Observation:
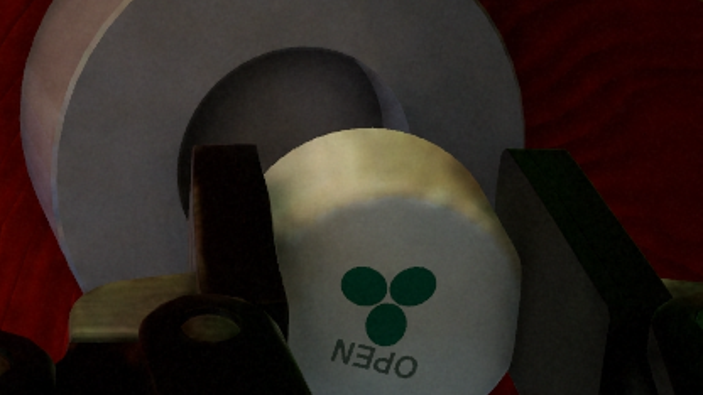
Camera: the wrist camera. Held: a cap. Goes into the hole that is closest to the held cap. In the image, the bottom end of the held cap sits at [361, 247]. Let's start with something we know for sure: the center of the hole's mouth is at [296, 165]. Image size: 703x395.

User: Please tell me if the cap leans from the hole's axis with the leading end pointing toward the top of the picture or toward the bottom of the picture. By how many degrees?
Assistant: up, 4.1°

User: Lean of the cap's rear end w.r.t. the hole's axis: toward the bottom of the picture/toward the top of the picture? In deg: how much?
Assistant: down, 4.1°

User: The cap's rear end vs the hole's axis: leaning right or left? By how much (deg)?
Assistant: left, 10.8°

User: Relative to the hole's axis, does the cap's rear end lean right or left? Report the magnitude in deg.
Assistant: left, 10.8°

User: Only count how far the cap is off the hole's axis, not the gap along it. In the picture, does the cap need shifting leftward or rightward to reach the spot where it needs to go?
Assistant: It needs shifting leftward.

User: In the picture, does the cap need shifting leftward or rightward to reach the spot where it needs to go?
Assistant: It needs shifting leftward.

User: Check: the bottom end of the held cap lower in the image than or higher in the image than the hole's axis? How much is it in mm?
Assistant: lower, 2.9 mm

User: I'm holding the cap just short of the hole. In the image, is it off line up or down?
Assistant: down

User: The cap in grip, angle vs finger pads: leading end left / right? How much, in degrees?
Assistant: right, 0.1°
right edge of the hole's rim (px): [411, 158]
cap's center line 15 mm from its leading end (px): [383, 307]
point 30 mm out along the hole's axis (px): [379, 245]
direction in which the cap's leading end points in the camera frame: [-0.01, -0.30, 0.95]
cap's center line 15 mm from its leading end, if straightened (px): [410, 296]
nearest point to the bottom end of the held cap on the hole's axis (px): [356, 223]
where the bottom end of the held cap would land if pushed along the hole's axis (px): [301, 187]
